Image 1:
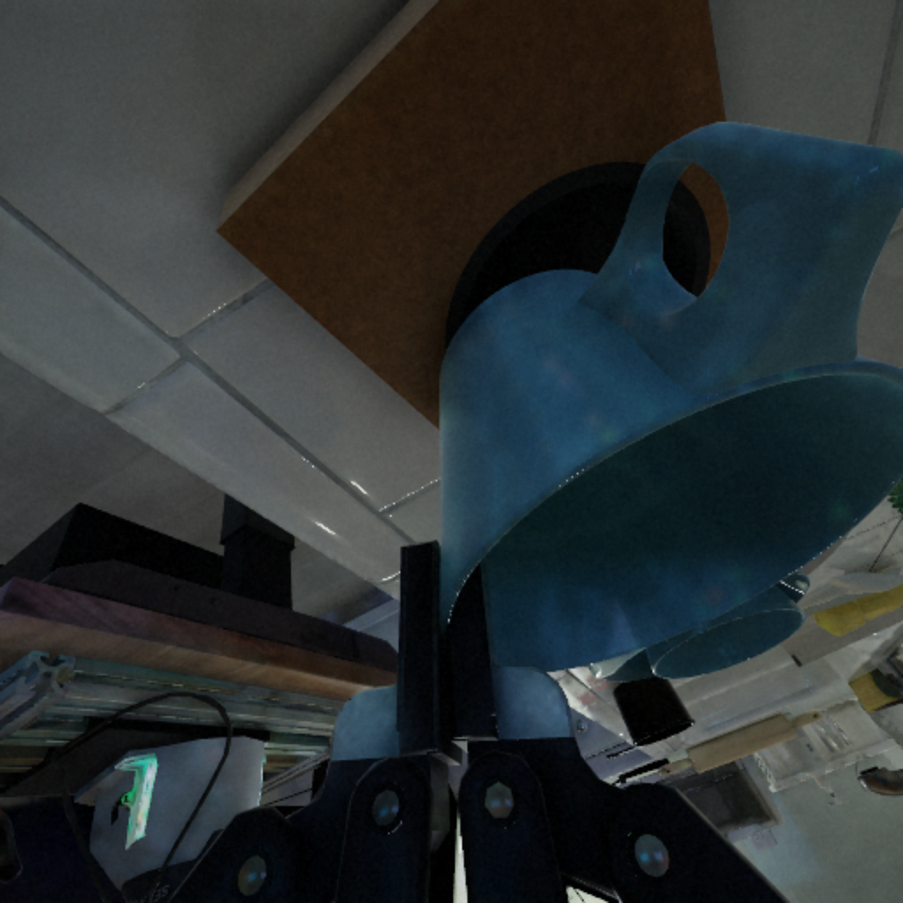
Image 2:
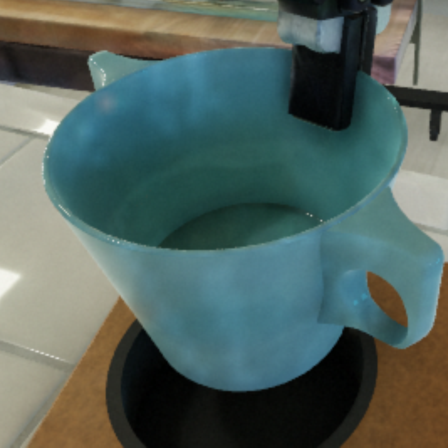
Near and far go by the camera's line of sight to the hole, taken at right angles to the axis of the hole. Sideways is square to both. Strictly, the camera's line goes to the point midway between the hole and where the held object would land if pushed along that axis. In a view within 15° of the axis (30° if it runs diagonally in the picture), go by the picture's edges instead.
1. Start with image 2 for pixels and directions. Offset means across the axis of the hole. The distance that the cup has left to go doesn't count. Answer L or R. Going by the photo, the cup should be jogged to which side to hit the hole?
L
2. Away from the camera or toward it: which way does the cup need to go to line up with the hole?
toward
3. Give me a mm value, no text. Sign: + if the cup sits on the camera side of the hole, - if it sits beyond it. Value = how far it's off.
-17.2
